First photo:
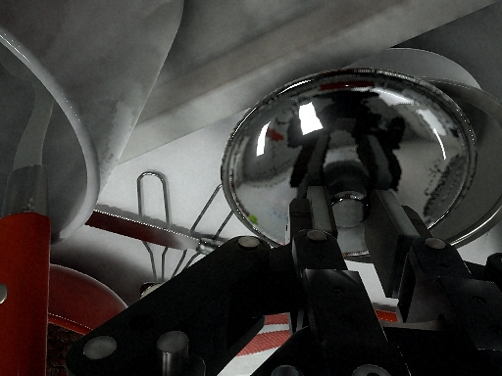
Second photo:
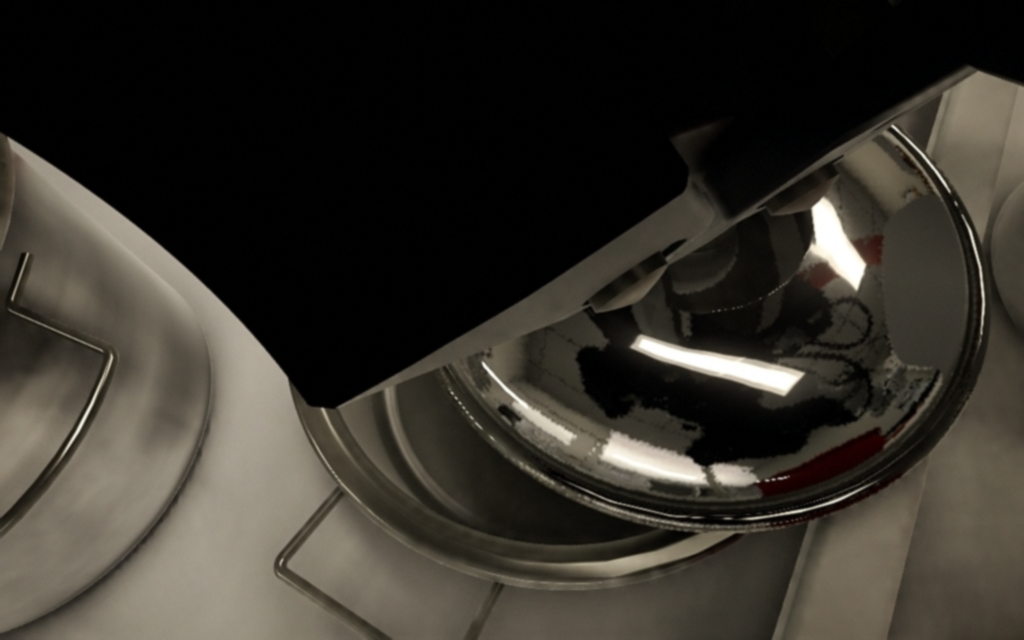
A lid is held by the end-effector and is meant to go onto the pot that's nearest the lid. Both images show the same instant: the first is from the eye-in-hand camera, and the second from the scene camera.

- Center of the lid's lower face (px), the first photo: (343, 177)
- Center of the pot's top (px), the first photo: (393, 189)
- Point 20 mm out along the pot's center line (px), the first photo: (401, 227)
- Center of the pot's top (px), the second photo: (557, 283)
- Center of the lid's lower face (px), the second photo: (679, 247)
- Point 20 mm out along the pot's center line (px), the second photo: (556, 214)
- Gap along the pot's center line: 3 mm
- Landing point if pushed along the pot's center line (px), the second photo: (677, 255)
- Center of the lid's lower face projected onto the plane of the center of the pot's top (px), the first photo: (343, 173)
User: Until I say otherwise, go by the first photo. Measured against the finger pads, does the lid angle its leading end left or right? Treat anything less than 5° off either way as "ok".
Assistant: ok
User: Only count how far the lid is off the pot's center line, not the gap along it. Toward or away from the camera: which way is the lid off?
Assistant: Toward the camera
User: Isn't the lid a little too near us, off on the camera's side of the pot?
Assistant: Yes
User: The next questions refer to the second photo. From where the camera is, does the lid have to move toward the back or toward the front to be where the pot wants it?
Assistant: front
